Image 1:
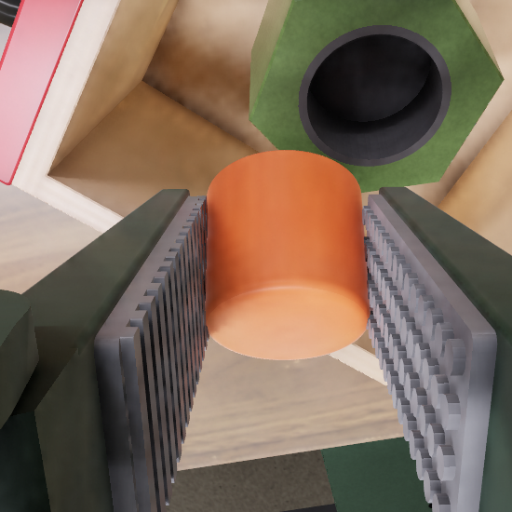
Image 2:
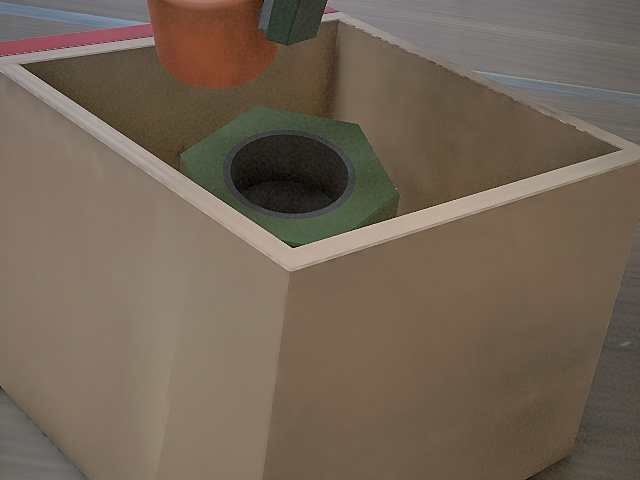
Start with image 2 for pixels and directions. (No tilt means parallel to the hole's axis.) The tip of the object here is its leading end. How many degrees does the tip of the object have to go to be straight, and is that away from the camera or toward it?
15°, toward the camera
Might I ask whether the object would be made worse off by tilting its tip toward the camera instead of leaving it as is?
No
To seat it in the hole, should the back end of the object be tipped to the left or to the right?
right
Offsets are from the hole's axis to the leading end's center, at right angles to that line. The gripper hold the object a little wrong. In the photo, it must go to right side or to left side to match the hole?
Right side
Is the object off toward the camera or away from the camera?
away from the camera
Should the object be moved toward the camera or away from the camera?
toward the camera
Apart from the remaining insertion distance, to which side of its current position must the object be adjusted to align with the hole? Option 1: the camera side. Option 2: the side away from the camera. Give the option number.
1
